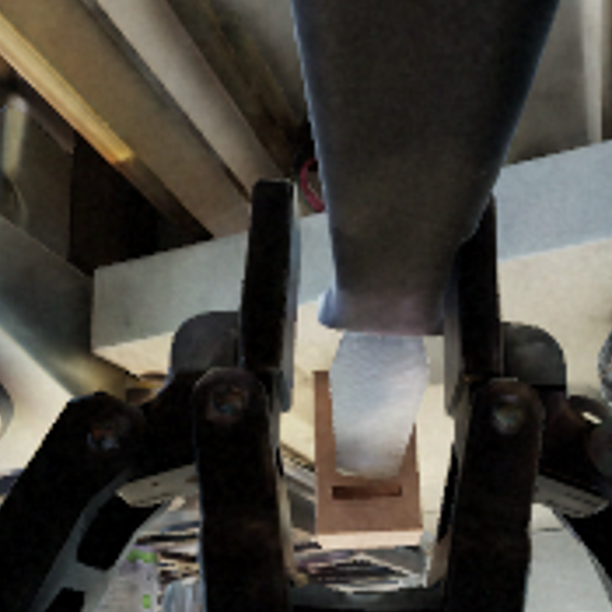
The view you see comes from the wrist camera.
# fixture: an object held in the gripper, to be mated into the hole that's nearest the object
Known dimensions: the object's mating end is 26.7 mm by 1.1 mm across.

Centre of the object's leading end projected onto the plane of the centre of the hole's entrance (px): (367, 480)
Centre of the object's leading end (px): (367, 476)

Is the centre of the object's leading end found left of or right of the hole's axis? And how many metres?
Right, 0.0005 m
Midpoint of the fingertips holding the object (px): (371, 214)

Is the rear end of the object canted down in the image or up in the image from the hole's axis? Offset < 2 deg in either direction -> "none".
none
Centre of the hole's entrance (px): (366, 491)
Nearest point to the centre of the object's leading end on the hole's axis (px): (366, 488)

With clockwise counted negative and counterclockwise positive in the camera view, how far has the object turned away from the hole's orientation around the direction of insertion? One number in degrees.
-5°

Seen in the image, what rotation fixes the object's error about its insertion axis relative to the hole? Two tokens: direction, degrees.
anticlockwise 5

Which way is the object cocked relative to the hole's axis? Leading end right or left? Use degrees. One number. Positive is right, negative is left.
-1

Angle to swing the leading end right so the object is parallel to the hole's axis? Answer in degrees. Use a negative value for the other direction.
1

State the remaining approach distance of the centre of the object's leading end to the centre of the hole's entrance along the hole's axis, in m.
Unclear from nearly end-on: probably 0.0000 to 0.0120 m. A look from the side would help.
